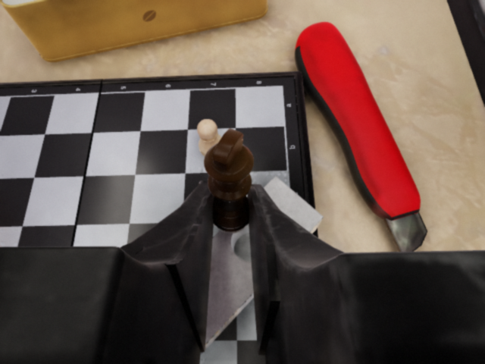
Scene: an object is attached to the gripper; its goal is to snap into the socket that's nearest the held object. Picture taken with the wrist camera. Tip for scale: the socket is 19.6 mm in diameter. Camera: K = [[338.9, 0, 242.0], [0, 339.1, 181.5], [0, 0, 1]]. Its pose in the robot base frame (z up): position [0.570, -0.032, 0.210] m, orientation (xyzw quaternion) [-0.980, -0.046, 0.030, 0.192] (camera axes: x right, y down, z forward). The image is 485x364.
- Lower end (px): (231, 216)
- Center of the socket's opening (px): (251, 241)
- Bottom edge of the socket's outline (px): (251, 261)
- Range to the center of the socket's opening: 16.8 cm
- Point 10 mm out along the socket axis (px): (250, 236)
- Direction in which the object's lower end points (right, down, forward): [-0.01, 0.51, 0.86]
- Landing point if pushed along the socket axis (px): (233, 225)
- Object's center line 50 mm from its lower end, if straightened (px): (219, 170)
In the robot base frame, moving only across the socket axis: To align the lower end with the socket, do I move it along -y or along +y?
-y
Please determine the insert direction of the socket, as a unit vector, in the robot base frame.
[0.00, 0.00, -1.00]
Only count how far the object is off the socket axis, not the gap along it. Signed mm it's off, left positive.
8.6 mm
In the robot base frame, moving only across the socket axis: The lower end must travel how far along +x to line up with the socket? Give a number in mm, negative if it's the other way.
+9.3
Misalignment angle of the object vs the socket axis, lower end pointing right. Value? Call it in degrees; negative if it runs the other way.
-3
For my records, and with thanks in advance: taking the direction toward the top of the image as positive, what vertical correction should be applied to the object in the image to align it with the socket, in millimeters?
-7.8 mm
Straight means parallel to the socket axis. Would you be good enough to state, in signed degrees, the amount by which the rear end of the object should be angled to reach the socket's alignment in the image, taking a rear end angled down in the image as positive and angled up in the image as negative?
+9°
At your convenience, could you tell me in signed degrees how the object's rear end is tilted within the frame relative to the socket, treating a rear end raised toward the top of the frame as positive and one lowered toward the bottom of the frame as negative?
+9°
